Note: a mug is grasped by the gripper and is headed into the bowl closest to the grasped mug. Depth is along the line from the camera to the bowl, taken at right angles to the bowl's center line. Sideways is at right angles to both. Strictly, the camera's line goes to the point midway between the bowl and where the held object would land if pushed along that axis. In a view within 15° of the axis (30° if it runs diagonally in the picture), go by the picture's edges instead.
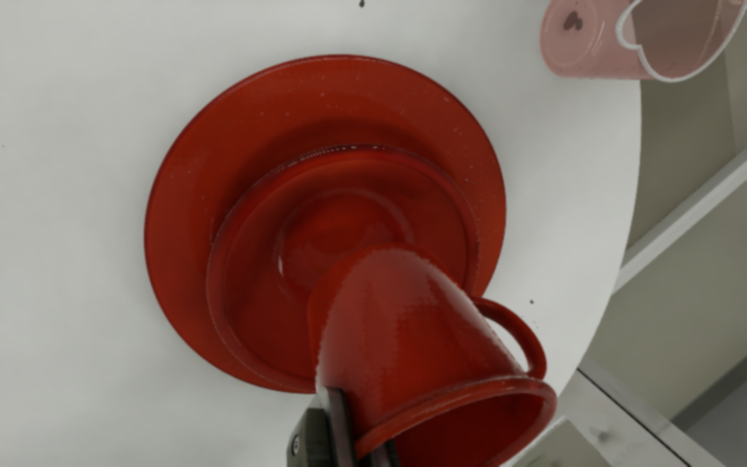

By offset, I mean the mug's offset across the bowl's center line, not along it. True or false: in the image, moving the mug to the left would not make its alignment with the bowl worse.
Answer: True

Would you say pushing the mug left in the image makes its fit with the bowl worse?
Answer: No

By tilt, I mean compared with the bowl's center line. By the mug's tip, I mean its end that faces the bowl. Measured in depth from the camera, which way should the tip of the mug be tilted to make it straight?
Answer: Away from the camera
